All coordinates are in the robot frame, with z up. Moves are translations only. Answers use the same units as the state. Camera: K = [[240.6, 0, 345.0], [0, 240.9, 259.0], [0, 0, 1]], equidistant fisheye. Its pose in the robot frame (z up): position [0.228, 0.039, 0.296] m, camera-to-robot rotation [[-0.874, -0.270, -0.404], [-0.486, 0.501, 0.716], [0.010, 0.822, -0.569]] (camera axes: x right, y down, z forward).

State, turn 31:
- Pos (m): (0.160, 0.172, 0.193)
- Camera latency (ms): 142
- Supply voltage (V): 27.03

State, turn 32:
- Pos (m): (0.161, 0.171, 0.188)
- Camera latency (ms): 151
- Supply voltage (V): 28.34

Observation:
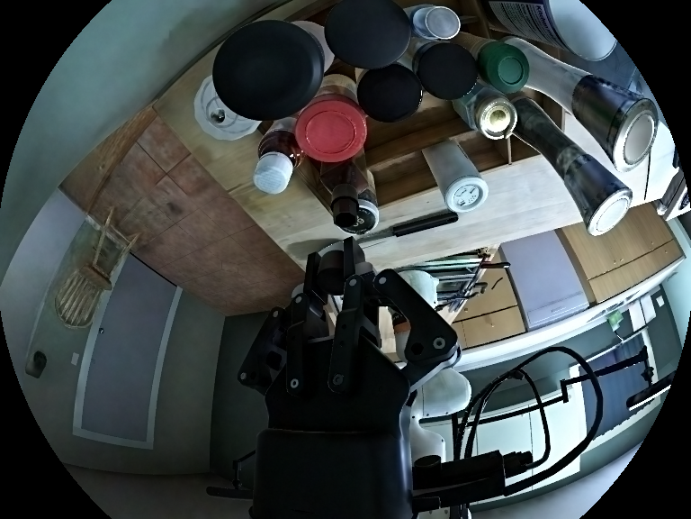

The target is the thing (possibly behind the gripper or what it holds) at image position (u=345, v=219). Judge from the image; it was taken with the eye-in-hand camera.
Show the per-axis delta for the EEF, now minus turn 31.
(0.001, -0.001, -0.005)

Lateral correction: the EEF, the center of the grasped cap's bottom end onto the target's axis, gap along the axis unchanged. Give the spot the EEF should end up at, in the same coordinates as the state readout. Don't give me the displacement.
(0.157, 0.166, 0.188)
